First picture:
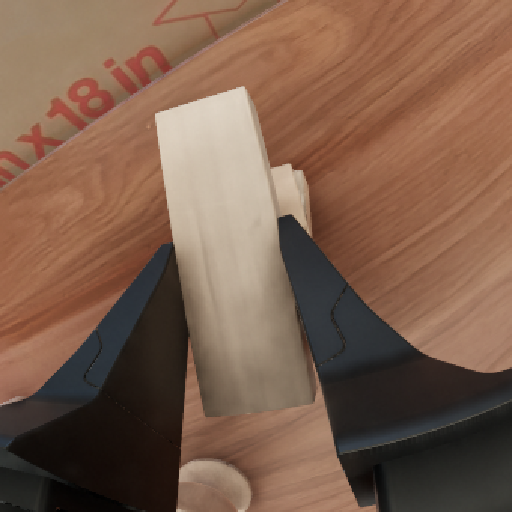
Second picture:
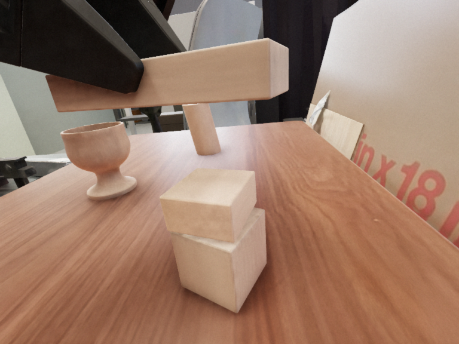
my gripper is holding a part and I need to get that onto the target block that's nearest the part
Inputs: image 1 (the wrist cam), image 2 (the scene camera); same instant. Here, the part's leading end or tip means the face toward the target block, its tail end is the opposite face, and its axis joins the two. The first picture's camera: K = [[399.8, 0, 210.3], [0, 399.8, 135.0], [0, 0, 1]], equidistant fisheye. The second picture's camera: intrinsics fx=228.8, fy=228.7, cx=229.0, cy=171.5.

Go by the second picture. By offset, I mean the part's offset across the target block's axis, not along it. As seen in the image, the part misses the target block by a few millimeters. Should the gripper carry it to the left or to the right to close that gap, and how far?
To the right, 11 mm
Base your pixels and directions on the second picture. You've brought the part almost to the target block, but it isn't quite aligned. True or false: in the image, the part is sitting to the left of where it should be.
True
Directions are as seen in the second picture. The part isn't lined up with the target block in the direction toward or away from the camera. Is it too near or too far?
Too far
